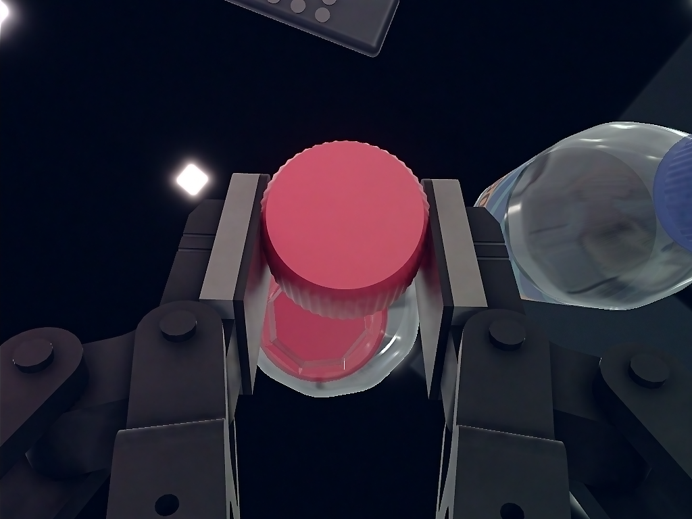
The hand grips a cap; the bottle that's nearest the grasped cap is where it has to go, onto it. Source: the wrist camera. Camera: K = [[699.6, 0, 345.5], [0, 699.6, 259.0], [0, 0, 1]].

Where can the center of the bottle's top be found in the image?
(316, 318)

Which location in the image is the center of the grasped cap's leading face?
(344, 242)

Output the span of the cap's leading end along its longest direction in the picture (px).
157 px

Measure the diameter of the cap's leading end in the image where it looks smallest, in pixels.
149 px

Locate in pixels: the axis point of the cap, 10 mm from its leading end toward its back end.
(344, 224)

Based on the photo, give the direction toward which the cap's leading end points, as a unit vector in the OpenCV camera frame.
[-0.01, 0.29, 0.96]

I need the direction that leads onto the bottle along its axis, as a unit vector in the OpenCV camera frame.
[0.01, 0.02, 1.00]

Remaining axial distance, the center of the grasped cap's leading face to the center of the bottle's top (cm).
Unclear from nearly end-on: about 0.6 to 2.2 cm. A side view would settle it.

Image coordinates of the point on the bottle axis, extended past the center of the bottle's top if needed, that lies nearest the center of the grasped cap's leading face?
(313, 322)

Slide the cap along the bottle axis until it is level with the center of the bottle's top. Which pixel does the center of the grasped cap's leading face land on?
(344, 245)

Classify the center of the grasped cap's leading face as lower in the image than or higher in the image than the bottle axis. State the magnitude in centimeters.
higher, 1.5 cm

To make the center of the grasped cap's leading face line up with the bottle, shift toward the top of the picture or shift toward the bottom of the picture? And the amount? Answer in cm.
down, 1.5 cm

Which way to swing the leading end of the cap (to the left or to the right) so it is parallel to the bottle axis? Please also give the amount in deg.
right, 1 deg

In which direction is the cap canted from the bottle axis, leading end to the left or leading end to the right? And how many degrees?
left, 1 deg

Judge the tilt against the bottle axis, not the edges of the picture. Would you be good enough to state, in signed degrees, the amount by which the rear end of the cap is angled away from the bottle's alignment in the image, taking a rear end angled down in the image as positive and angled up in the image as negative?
-16°

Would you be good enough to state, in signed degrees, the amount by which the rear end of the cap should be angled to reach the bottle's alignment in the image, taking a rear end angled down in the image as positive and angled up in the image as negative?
+16°
